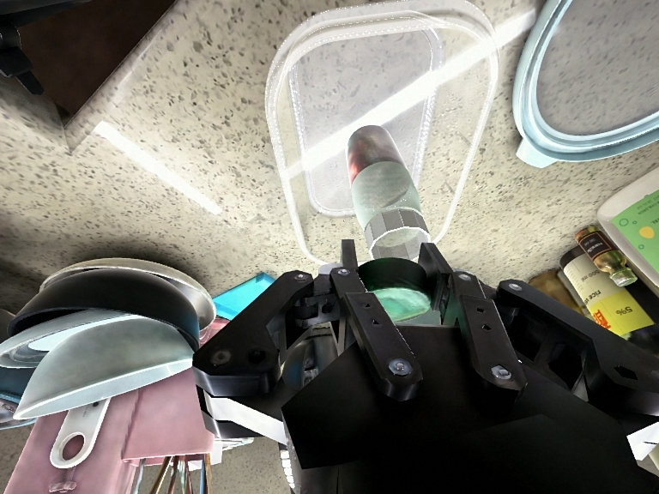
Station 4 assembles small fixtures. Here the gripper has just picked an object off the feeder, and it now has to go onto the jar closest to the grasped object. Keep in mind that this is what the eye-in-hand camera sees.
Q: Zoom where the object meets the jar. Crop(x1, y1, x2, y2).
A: crop(280, 190, 450, 360)
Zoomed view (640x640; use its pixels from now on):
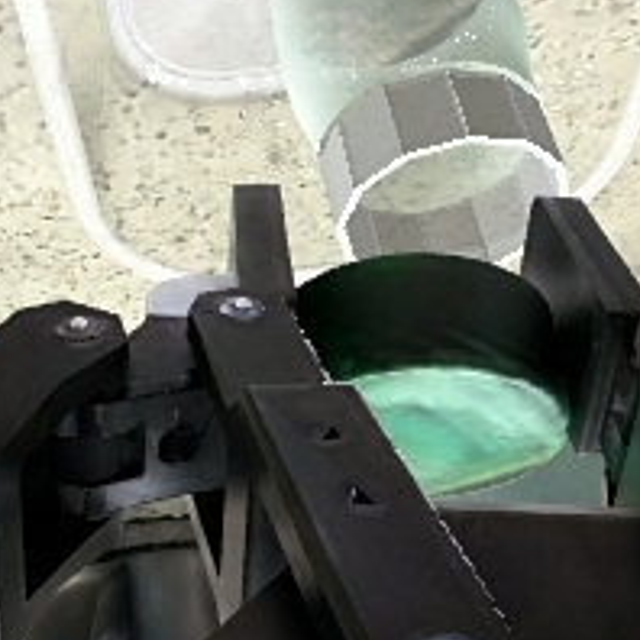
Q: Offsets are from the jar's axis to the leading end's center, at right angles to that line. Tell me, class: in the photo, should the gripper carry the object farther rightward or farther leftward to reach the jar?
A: It should carry it farther rightward.
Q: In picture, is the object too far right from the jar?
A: No
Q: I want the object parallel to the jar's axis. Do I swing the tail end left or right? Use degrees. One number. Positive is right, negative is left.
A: 8
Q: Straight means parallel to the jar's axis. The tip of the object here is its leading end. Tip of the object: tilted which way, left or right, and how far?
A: 8° to the right
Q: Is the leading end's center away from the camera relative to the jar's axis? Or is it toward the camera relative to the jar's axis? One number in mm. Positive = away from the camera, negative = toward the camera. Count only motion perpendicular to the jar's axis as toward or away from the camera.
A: 1.0
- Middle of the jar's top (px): (452, 216)
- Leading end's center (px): (407, 333)
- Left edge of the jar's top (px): (339, 247)
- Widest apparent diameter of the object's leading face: 287 px
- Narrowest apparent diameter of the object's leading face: 152 px
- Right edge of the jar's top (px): (570, 184)
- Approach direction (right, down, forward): [-0.10, -0.77, 0.63]
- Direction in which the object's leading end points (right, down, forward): [0.04, -0.79, 0.61]
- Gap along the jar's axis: 17.5 mm
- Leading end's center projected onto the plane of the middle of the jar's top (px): (382, 239)
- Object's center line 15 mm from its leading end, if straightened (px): (430, 424)
